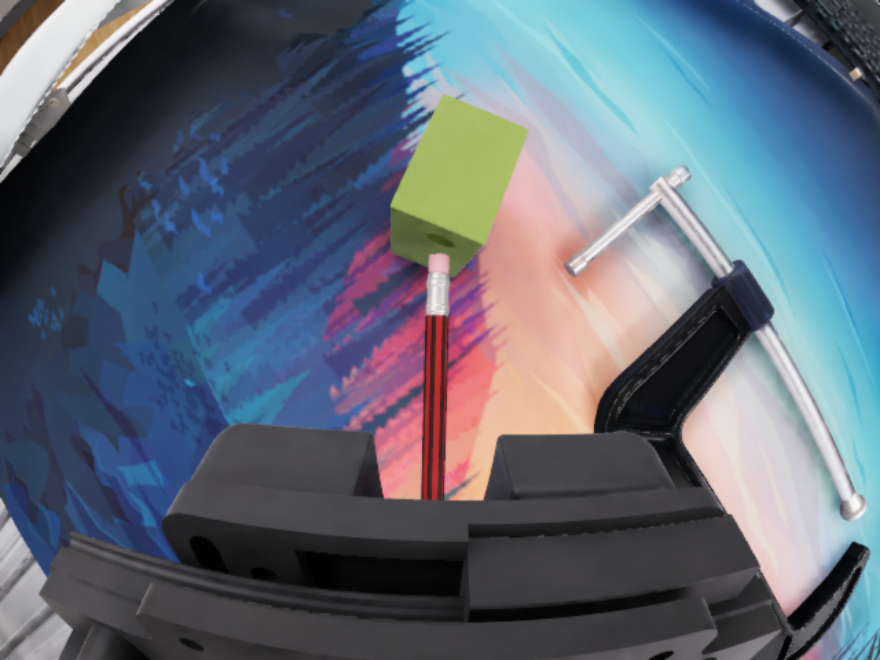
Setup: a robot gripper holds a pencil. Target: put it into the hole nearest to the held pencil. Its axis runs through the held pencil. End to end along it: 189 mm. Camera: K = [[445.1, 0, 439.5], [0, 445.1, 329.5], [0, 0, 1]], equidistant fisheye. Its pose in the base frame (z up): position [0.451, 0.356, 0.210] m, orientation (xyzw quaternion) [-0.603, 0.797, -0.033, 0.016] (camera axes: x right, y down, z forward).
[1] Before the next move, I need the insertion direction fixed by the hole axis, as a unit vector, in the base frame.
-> [0.79, -0.61, 0.00]

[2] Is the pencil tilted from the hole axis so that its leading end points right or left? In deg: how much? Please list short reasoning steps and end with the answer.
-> Leading end at (439, 255)
50 mm back along its center line: (435, 396)
If it were straight, that would be at (386, 386)
The difference has a component of 48.8 px right
At about 2.86 px/mm, that's 48.8 / 2.86 = 17.1 mm
Its rear end leans asin(17.1 / 50) = 20° that way, so its leading end points left
Answer: Left, 20°

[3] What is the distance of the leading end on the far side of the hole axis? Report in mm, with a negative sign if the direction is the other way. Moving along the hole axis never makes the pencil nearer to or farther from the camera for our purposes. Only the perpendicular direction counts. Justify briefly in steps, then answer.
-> Leading end at (439, 255), hole at (440, 240)
Gap along the axis ≈ 6.9 mm
Pushed straight in, it lands at (446, 238)
Its miss has a component of 4.3 px closer to the camera
Scale that way ≈ 0.71 px/mm
Offset = 4.3 / 0.71 = 6.1 mm
Answer: -6.1

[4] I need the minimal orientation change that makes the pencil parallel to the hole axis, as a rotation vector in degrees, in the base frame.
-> [0, 0, -20]

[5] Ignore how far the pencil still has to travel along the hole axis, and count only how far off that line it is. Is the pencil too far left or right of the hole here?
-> right

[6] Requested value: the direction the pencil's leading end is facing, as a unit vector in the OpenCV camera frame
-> [0.03, -1.00, 0.07]

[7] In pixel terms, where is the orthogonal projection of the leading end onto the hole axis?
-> (433, 257)

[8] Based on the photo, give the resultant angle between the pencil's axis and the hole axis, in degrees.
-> 20°
